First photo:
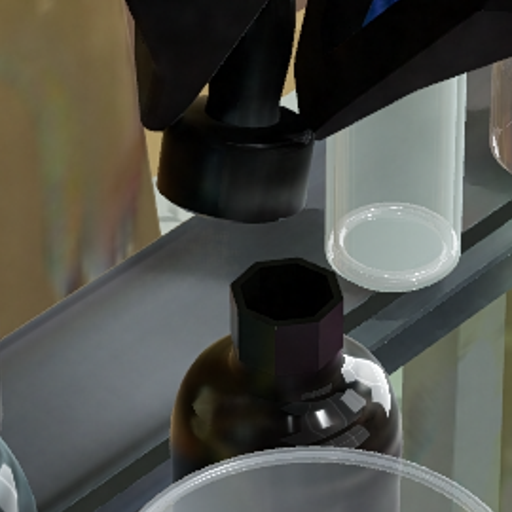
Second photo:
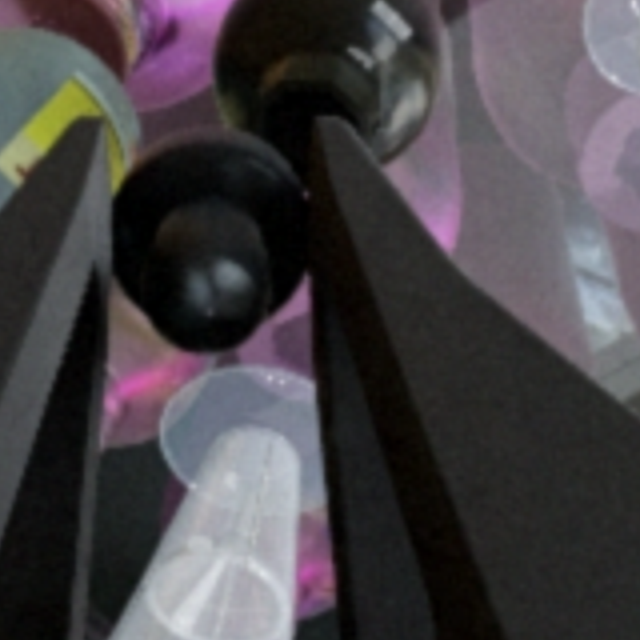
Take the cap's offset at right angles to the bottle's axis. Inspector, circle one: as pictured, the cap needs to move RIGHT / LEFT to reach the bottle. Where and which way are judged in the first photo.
Right

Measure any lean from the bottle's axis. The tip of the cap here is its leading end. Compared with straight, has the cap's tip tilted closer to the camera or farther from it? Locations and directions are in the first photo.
Closer to the camera.

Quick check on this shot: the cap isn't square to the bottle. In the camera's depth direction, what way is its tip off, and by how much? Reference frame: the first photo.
Toward the camera, 16°

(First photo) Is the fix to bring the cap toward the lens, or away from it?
Away from the lens, 3.6 mm.

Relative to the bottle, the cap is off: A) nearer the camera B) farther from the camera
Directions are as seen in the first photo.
A

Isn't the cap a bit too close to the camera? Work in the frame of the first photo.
Yes

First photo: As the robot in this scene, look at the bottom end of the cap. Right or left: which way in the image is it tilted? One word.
left

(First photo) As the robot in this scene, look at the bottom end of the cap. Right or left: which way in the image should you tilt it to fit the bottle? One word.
right

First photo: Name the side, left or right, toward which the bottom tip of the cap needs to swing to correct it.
right
